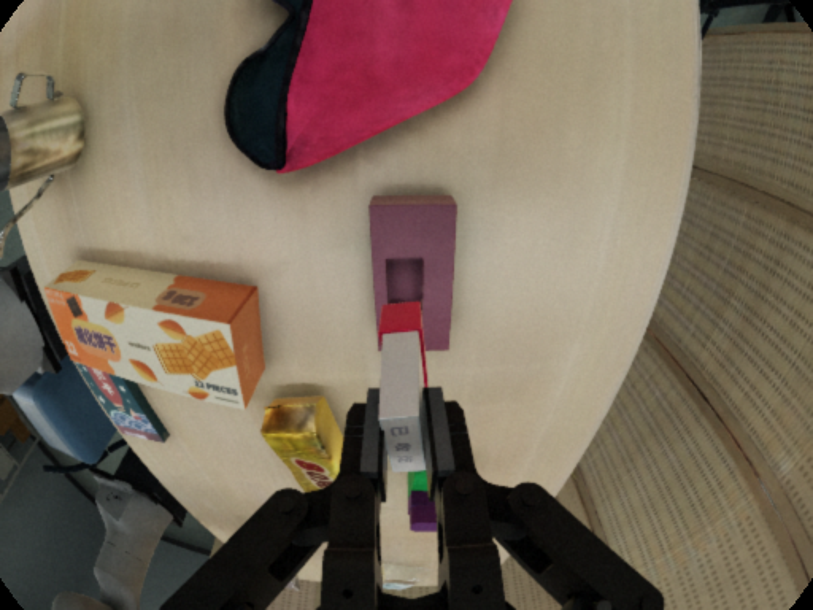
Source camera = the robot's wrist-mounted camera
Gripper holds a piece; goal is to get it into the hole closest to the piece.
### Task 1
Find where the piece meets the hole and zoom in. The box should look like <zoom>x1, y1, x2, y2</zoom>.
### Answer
<zoom>230, 120, 600, 490</zoom>
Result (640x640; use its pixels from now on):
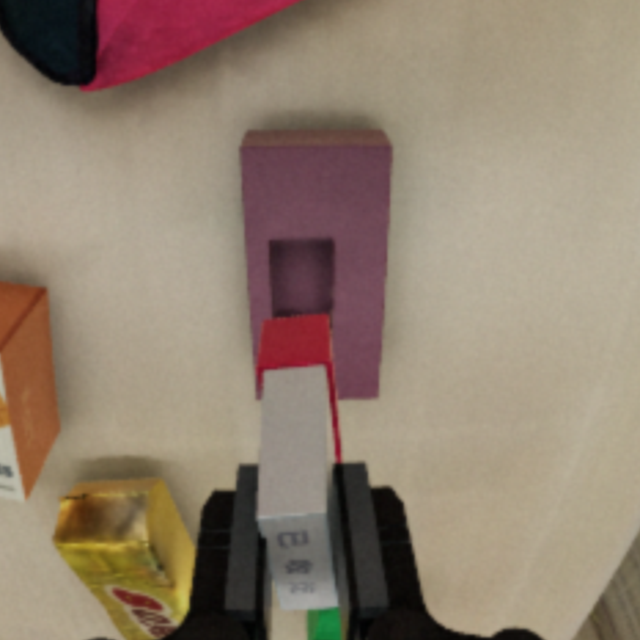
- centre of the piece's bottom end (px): (303, 374)
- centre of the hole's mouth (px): (302, 292)
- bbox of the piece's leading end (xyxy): [261, 312, 339, 428]
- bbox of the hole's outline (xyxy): [268, 238, 334, 342]
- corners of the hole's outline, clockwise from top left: (268, 239), (334, 238), (332, 341), (273, 342)
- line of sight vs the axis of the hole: 28 degrees
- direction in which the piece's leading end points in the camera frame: [0.00, -0.51, 0.86]
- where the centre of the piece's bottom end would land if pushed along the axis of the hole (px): (301, 275)
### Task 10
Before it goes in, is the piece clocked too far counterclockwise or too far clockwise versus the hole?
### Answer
counterclockwise
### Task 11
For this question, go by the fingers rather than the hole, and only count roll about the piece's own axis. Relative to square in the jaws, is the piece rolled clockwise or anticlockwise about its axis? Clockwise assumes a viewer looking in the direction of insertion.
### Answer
anticlockwise
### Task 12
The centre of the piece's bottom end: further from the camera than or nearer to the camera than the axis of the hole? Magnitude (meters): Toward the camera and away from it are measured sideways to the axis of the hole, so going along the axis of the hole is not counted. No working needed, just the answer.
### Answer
nearer, 0.0071 m
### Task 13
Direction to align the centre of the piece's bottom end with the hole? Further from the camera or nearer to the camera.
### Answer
further
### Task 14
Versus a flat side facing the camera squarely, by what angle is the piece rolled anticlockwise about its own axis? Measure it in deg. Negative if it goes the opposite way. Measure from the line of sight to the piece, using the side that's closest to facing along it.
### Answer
7
